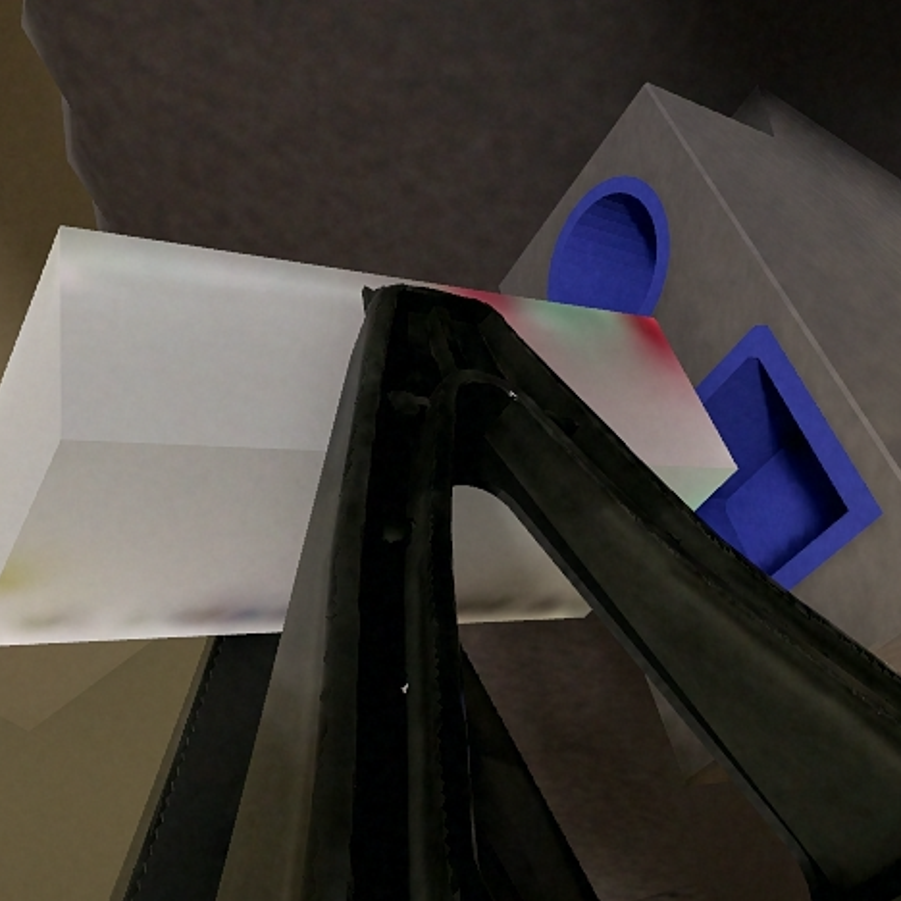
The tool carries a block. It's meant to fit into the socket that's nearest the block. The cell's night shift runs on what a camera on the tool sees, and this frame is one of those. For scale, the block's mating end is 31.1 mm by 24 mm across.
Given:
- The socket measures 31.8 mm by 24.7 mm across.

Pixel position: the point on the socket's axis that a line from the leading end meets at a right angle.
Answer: (628, 491)
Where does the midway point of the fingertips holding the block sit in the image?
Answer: (371, 412)
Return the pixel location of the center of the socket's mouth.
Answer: (718, 500)
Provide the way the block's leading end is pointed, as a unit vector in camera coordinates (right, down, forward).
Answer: [0.79, 0.18, 0.59]
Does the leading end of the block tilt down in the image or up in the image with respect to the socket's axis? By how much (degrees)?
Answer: Up, 1°
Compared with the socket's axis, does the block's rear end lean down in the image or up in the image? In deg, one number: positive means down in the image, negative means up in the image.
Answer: 1
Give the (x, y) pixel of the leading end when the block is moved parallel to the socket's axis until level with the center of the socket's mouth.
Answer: (706, 475)
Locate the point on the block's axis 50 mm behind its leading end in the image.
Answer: (219, 424)
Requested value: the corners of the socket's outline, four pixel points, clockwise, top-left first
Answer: (754, 350), (849, 510), (682, 651), (617, 493)
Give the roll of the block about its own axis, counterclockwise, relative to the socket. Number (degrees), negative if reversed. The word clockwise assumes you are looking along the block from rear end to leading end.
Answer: 1
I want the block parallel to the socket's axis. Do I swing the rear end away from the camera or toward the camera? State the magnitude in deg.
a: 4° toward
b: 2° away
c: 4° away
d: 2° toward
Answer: b
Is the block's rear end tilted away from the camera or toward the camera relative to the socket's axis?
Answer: Toward
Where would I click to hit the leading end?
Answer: (617, 464)
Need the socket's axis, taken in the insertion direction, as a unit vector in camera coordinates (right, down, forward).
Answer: [0.80, 0.19, 0.56]
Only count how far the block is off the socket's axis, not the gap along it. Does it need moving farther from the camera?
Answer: No.
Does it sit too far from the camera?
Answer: Yes.
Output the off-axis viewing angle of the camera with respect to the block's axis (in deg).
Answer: 48°
